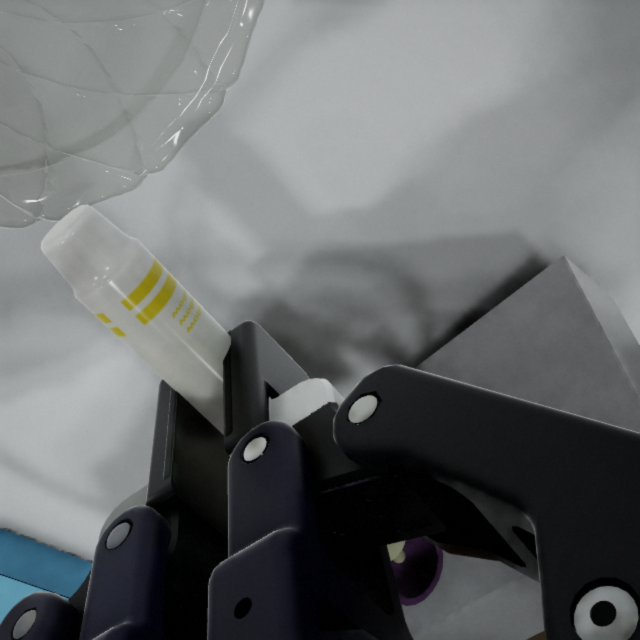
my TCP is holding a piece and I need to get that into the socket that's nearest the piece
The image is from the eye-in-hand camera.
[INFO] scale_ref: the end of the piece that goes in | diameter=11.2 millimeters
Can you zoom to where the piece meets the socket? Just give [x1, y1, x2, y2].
[350, 500, 470, 620]
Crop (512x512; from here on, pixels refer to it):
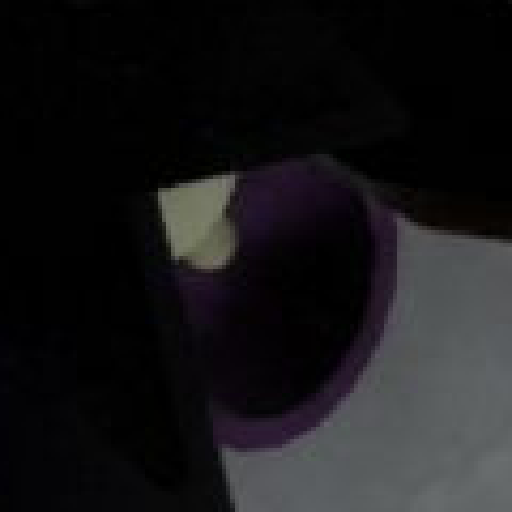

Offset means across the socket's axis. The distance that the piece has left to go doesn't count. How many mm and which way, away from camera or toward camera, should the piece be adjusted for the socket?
3 mm toward the camera.

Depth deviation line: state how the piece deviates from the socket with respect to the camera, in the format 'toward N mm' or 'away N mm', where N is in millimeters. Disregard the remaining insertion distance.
away 3 mm

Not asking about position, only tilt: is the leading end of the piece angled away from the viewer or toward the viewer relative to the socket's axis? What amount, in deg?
5 deg away

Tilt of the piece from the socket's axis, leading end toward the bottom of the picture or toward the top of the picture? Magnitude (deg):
14 deg down
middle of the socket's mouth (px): (272, 283)
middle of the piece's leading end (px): (223, 254)
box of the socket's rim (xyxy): [175, 153, 373, 419]
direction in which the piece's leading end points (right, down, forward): [0.57, 0.66, 0.48]
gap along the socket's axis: 1 mm
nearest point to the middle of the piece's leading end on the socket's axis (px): (256, 276)
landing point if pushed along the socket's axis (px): (238, 261)
